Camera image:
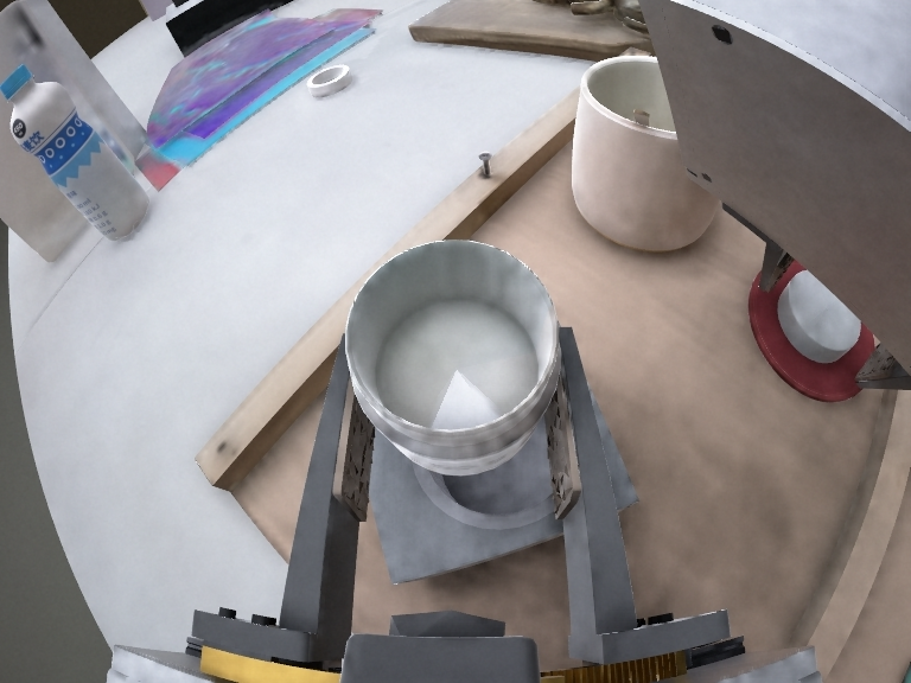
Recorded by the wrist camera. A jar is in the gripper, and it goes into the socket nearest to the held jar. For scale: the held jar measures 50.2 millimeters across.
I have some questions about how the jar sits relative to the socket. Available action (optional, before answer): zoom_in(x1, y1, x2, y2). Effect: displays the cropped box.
zoom_in(230, 180, 580, 530)
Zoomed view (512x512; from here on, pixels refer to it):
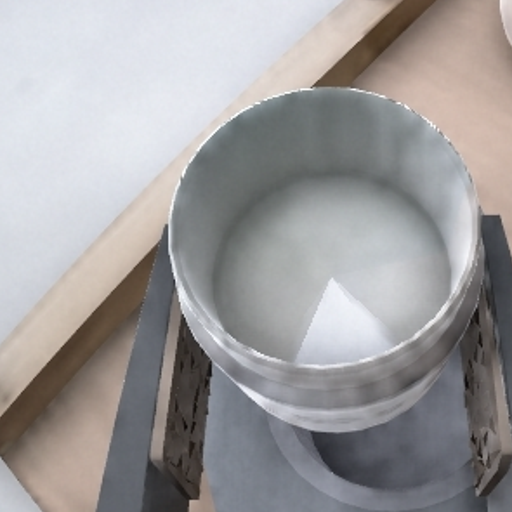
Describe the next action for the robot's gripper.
Tilt the jar's top 5° to the left and 7° further from the camera, pivoting on its lower end. Move the jar 7.0 mm to the right and 11.8 mm nearer to the camera. Then push it straight in.
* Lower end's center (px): (336, 316)
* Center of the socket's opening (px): (393, 377)
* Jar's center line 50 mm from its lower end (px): (322, 215)
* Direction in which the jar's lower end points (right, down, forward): [0.05, 0.40, 0.92]
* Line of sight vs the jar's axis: 17°
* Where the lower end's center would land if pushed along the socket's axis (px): (349, 343)
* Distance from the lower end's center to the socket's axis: 13.7 mm
